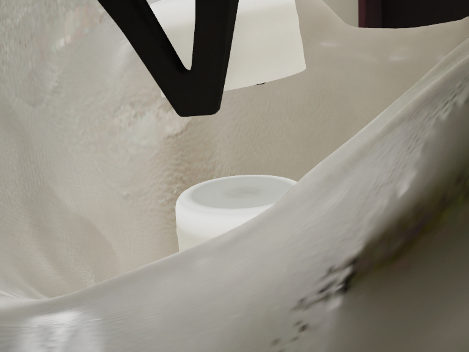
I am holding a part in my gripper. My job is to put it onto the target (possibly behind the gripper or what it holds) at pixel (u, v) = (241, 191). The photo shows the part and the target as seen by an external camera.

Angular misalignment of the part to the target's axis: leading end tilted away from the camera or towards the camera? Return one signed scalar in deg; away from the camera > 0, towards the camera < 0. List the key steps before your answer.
If it were straight, the part would be seen about 83° from end-on
It's seen about 85° from end-on
Its rear end leans 85 - 83 = 2° away from the camera, so its leading end points towards the camera
Answer: -2
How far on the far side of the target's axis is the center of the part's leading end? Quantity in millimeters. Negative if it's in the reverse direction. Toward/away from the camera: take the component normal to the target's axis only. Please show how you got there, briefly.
Leading end at (233, 81), target at (241, 191)
Gap along the axis ≈ 42.3 mm
Pushed straight on, it lands at (241, 190)
Its miss has a component of 0.2 px away from the camera
Scale that way ≈ 0.79 px/mm
Offset = 0.2 / 0.79 = 0.3 mm
Answer: 0.3
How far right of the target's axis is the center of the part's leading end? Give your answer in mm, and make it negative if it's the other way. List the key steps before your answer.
Leading end at (233, 81), target at (241, 191)
Gap along the axis ≈ 42.3 mm
Pushed straight on, it lands at (241, 190)
Its miss has a component of 0.0 px right
Scale that way ≈ 2.59 px/mm
Offset = 0.0 / 2.59 = 0.0 mm
Answer: 0.0
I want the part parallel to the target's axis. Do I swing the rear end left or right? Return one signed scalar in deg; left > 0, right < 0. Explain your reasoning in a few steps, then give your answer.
Leading end at (233, 81)
10 mm back along its center line: (228, 53)
If it were straight, that would be at (231, 53)
The difference has a component of 3.1 px left
At about 2.76 px/mm, that's 3.1 / 2.76 = 1.1 mm
Its rear end leans asin(1.1 / 10) = 6° that way, so its leading end points right
Answer: -6
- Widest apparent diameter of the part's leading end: 147 px
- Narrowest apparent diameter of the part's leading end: 14 px
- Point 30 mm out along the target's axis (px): (235, 114)
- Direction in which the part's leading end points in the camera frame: [0.19, 0.95, 0.25]
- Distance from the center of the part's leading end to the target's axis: 0.2 mm
